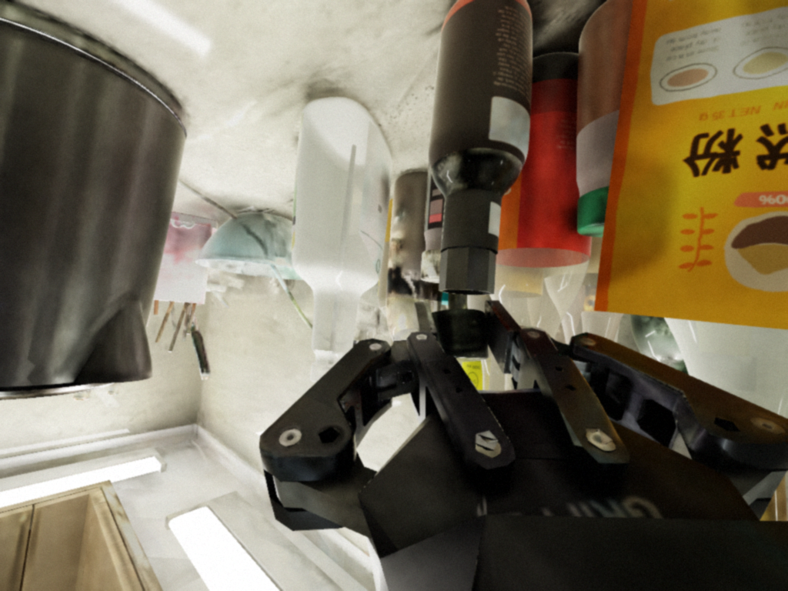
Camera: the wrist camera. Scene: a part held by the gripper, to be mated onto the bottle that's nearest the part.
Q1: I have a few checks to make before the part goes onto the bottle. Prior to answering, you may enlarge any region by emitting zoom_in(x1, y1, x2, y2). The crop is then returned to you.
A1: zoom_in(400, 250, 510, 360)
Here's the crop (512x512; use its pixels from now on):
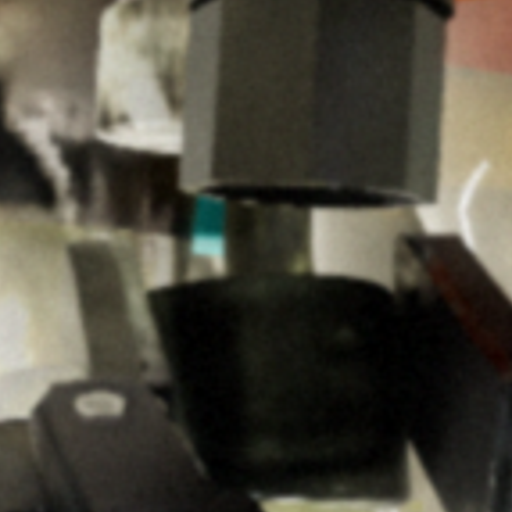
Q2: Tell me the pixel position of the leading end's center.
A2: [249, 304]
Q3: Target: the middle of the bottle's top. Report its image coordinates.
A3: [304, 196]
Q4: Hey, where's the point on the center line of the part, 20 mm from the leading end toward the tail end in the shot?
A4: [264, 474]
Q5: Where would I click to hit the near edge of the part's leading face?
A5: [244, 273]
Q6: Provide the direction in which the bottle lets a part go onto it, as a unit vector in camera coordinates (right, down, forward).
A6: [0.08, -0.99, 0.08]
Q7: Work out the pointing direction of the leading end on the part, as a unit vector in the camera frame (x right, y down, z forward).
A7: [-0.03, -0.96, 0.27]
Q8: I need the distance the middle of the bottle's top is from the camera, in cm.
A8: 17.0 cm
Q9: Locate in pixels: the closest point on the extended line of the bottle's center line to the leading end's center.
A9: [298, 306]
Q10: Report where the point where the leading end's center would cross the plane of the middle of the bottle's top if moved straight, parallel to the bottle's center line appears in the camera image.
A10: [255, 200]
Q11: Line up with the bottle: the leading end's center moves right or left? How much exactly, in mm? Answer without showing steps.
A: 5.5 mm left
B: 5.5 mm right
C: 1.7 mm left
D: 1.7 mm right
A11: B
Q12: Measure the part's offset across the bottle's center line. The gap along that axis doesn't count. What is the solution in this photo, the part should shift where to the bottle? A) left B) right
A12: B
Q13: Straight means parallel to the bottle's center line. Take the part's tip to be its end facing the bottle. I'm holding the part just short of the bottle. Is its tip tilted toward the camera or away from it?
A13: Away from the camera.
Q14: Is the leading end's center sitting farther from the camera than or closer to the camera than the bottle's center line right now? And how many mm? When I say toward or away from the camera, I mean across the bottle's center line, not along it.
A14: Unclear from this view: probably between 1.0 mm farther and 17.0 mm farther. I'd look again from closer, or from another side.
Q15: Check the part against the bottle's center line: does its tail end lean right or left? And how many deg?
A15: Right, 8°
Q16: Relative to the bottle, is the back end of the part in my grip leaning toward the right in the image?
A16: Yes
